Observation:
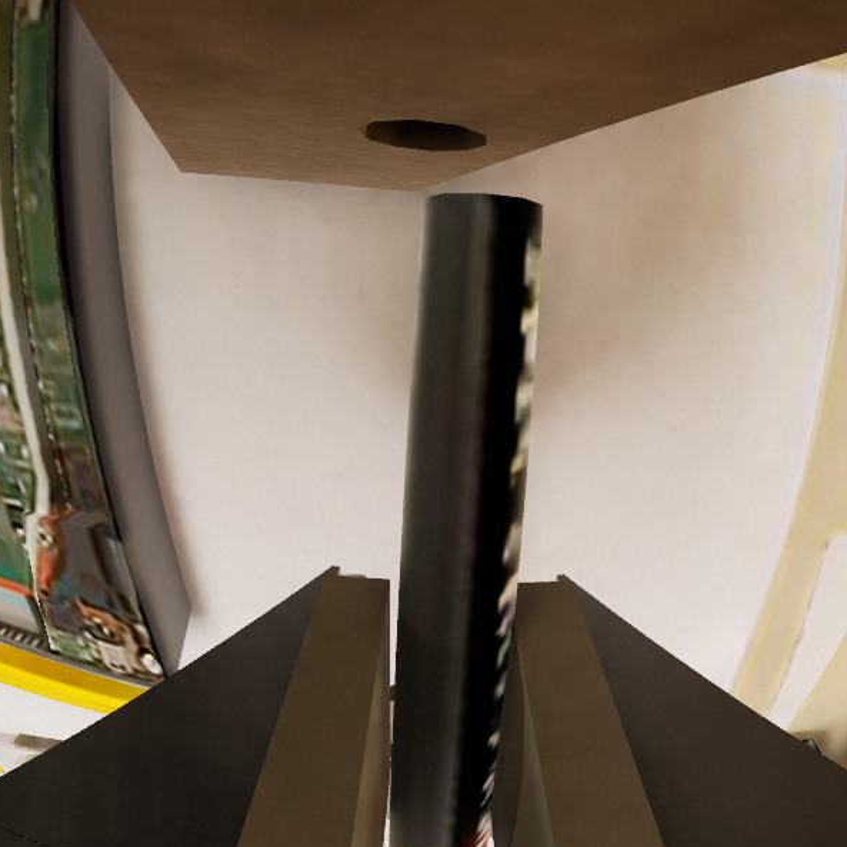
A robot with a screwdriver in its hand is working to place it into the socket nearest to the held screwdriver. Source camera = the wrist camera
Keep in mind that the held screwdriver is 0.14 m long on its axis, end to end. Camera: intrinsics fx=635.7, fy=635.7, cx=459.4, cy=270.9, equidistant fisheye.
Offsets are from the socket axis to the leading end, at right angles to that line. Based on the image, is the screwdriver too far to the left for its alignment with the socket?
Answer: No
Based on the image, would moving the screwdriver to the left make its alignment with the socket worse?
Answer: No
